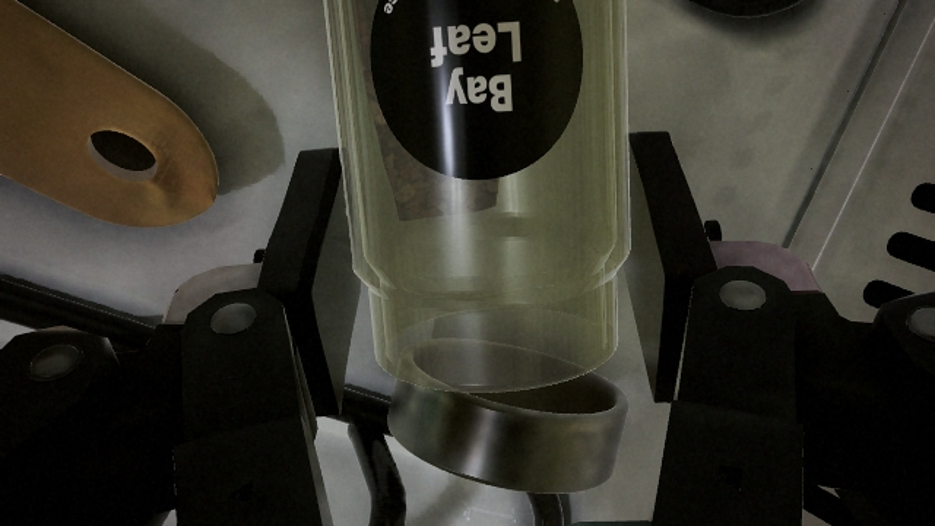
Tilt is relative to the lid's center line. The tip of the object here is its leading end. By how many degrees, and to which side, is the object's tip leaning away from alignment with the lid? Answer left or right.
15 degrees, right

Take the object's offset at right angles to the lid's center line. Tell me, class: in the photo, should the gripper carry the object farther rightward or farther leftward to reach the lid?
It should carry it farther rightward.

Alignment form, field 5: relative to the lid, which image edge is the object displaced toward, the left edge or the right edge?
Left edge

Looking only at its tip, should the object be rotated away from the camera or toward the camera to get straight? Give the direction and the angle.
Toward the camera, 8°

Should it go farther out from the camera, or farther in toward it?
Farther out from the camera, 26 mm.

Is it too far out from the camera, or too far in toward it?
Too far in toward the camera, 26 mm.

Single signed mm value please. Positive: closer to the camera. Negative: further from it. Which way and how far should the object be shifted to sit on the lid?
-26
